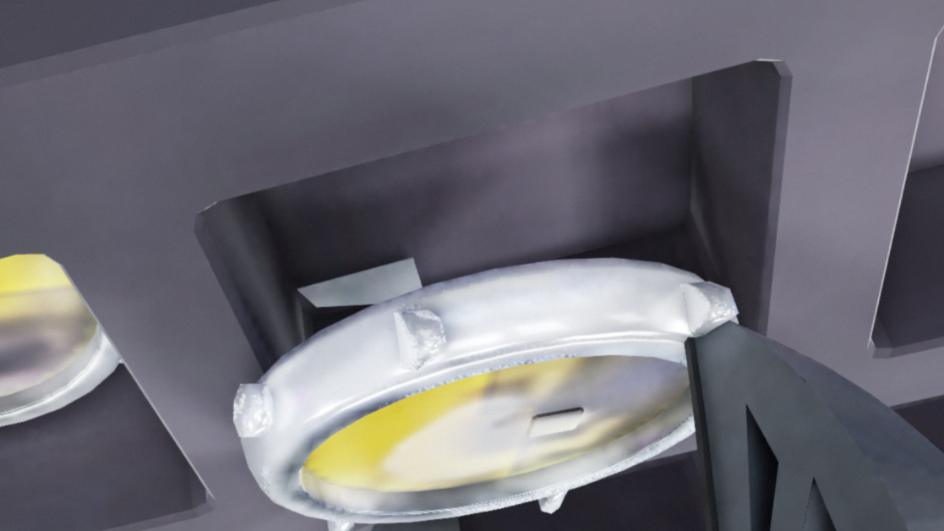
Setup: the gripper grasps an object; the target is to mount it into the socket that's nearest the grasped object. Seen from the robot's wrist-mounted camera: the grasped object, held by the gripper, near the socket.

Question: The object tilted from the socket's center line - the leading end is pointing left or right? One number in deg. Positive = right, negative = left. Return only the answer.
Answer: -1

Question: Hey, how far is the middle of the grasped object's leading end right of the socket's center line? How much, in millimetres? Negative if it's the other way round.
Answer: -5.0

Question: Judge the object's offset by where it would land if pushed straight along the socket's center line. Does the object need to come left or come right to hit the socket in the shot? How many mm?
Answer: Right, 5.0 mm

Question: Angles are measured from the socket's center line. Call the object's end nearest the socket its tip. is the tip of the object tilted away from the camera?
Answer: no

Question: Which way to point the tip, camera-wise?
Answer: Away from the camera.
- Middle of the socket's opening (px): (513, 306)
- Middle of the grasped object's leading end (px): (485, 370)
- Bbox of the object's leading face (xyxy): [241, 249, 722, 460]
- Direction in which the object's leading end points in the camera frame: [-0.20, -0.86, 0.47]
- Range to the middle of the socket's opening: 14.5 cm
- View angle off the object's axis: 69°
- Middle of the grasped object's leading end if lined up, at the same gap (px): (528, 363)
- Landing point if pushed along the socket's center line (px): (471, 312)
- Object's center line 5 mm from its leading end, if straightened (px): (494, 408)
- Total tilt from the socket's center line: 11°
